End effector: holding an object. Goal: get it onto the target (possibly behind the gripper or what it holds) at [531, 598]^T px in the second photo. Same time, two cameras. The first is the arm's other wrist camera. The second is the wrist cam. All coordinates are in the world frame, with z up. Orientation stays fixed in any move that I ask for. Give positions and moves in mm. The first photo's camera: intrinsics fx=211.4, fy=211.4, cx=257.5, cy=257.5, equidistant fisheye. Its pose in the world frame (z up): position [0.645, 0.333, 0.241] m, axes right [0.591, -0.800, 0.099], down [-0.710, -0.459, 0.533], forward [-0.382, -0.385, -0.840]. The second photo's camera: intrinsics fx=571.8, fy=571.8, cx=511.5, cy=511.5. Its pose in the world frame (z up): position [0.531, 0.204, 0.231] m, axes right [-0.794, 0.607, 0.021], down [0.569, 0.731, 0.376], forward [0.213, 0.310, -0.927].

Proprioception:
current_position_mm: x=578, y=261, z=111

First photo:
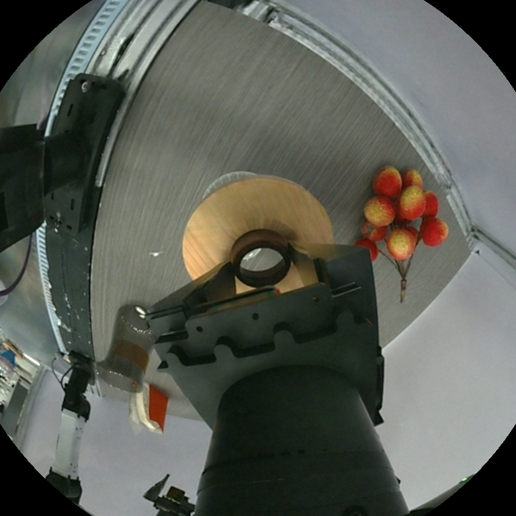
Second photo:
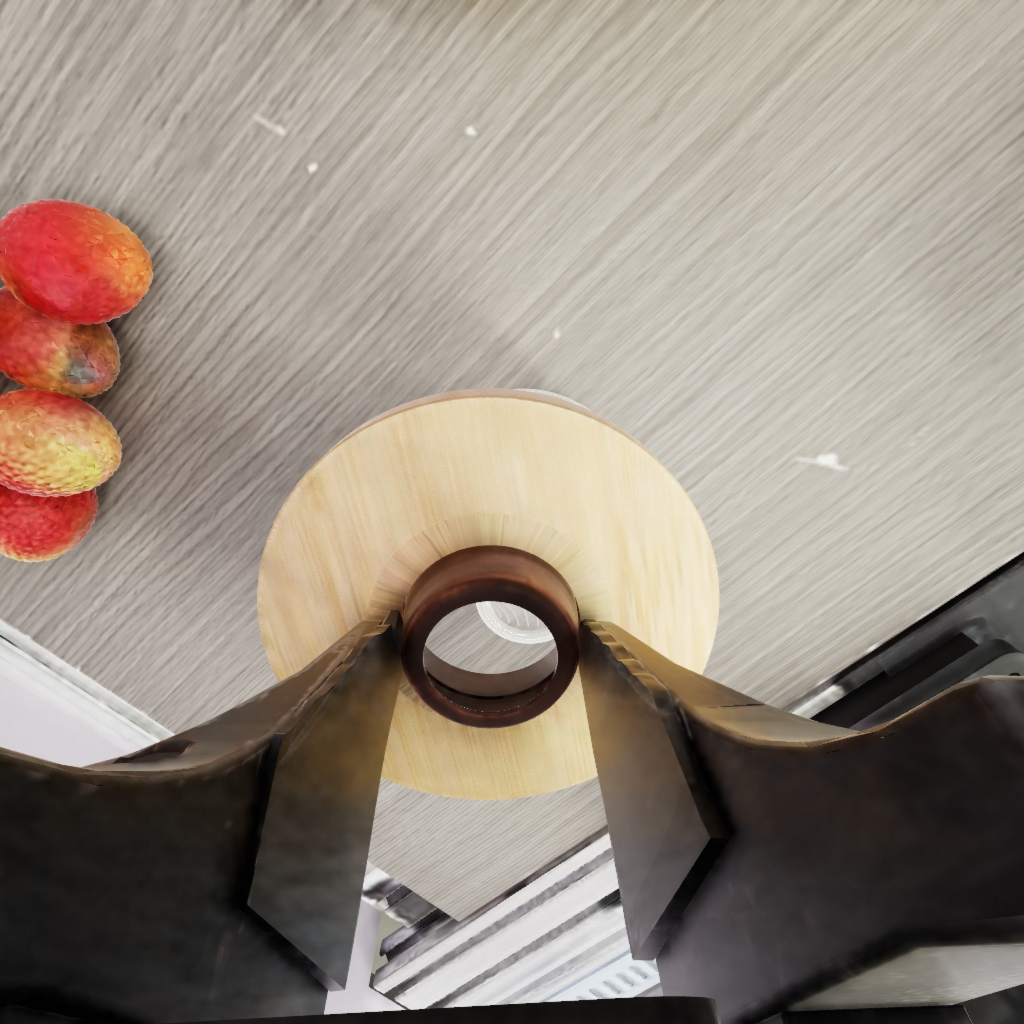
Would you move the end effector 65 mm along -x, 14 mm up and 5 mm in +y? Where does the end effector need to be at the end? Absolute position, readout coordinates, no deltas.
x=513, y=266, z=125
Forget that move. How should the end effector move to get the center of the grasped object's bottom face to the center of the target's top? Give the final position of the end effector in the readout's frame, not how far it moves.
x=571, y=271, z=102
